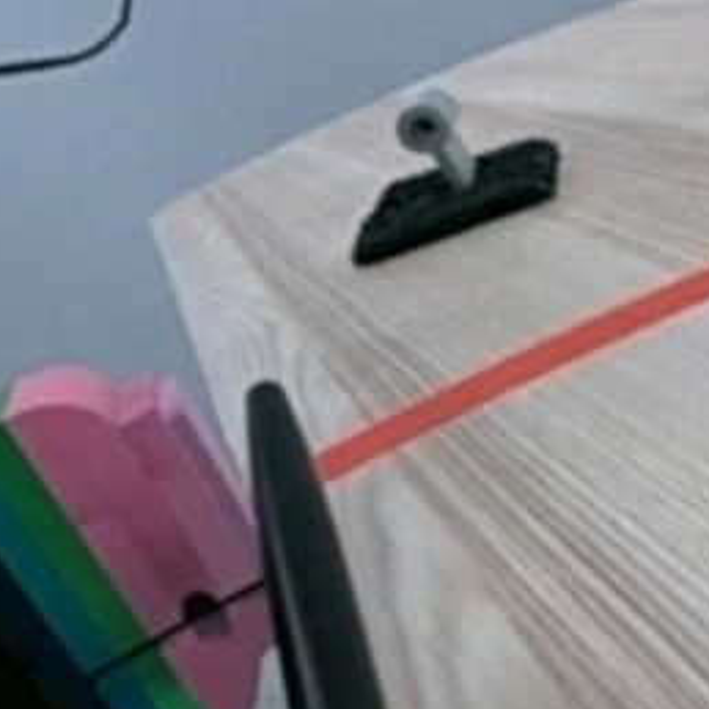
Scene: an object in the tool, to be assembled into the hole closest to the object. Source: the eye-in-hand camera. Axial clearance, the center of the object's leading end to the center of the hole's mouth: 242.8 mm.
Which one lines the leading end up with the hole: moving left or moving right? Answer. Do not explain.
Left

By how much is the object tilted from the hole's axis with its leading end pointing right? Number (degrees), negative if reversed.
-20

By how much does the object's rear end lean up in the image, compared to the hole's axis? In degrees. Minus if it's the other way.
-1

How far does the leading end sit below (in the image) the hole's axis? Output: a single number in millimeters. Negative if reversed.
-6.3

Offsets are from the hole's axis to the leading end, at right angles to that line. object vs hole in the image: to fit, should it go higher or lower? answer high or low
low
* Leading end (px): (264, 392)
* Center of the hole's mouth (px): (422, 130)
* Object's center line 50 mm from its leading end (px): (300, 553)
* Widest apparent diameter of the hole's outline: 30 px
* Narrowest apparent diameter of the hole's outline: 27 px
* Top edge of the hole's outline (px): (422, 116)
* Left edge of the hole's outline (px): (407, 129)
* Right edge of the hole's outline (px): (437, 130)
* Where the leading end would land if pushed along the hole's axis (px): (434, 114)
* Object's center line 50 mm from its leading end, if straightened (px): (177, 550)
